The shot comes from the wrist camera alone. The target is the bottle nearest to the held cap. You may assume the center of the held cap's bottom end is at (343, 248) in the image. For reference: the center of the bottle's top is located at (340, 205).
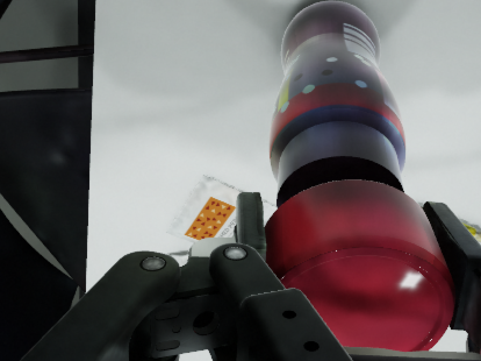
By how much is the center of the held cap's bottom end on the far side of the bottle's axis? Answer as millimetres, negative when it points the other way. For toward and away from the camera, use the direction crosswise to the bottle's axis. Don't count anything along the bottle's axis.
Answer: -0.1
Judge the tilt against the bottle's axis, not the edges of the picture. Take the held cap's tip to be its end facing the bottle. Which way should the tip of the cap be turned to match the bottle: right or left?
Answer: Right
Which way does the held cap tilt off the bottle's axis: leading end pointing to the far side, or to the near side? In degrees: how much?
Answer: Far side, 8°
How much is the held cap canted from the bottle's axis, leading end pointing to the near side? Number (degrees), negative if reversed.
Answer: -8
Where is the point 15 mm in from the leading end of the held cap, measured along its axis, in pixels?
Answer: (349, 284)
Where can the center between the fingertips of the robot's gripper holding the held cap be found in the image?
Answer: (339, 220)
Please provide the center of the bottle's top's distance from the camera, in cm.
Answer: 17.6 cm
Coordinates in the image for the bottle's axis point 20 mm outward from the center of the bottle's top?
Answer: (344, 252)
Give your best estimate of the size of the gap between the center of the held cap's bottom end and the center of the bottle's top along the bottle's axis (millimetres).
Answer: 18.5 mm
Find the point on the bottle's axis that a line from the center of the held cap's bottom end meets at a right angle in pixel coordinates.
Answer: (343, 248)
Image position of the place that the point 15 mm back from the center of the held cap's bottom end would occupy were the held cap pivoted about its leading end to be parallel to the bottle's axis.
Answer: (347, 289)
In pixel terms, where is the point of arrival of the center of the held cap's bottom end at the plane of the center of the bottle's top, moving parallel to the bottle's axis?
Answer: (340, 205)
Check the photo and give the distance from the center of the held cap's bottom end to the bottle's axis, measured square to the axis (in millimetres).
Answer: 0.1 mm
